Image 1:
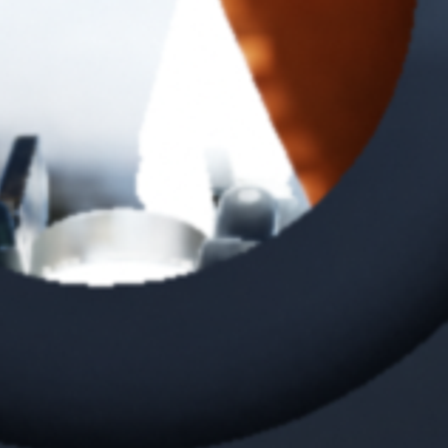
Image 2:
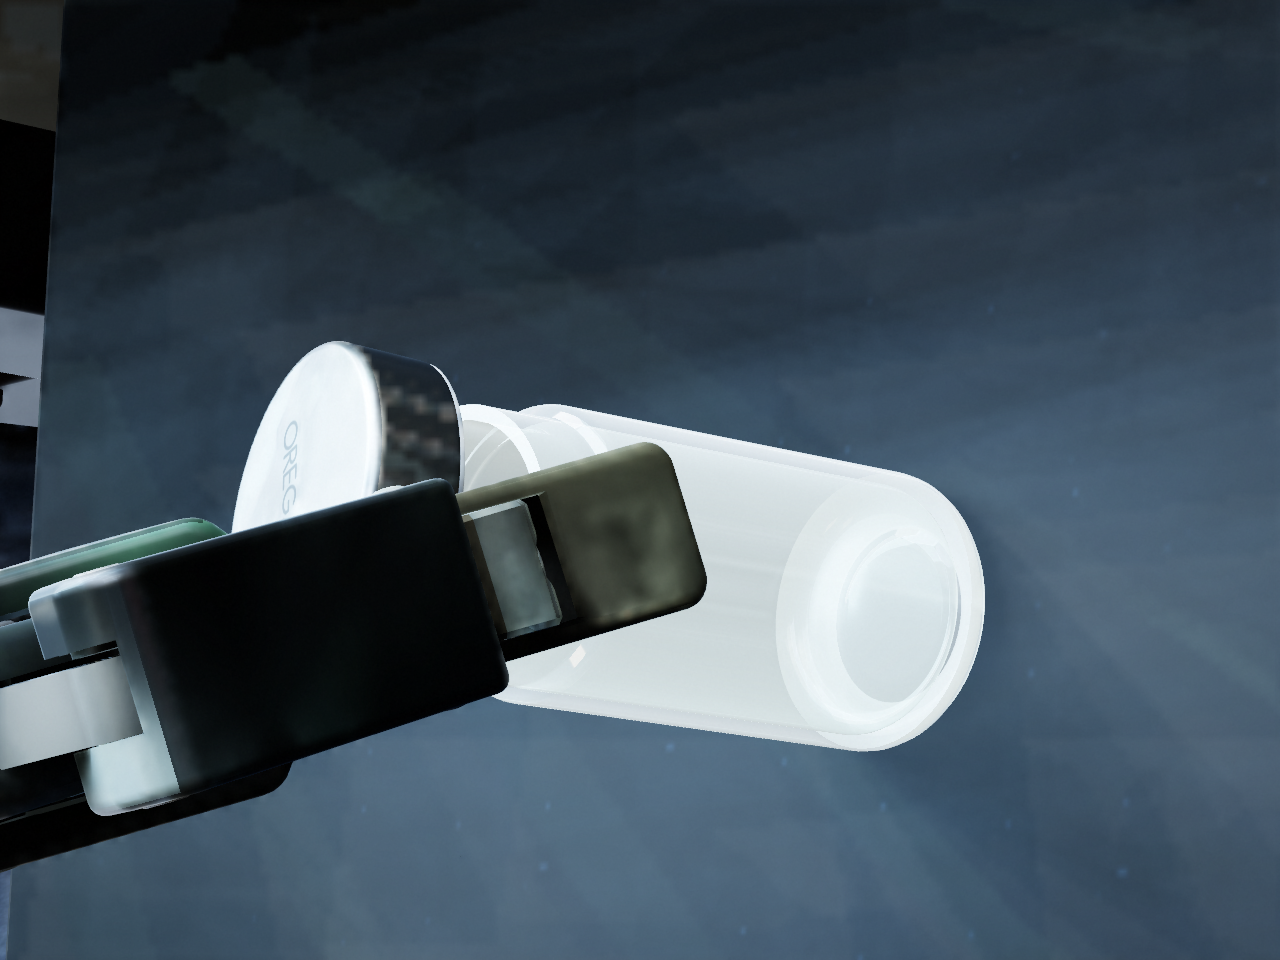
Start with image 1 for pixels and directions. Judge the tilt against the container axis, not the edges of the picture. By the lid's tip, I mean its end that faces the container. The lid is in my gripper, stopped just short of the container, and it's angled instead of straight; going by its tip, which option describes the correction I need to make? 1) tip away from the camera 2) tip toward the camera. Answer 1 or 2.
1

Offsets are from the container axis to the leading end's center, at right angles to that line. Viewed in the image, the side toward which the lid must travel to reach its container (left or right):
Right

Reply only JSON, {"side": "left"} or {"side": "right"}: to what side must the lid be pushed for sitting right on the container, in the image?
{"side": "right"}

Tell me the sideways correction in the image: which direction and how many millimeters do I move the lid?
Right, 17.3 mm

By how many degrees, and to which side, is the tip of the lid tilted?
14° to the left

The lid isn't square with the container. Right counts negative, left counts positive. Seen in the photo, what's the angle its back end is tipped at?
-14°

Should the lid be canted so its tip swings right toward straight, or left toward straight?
Right
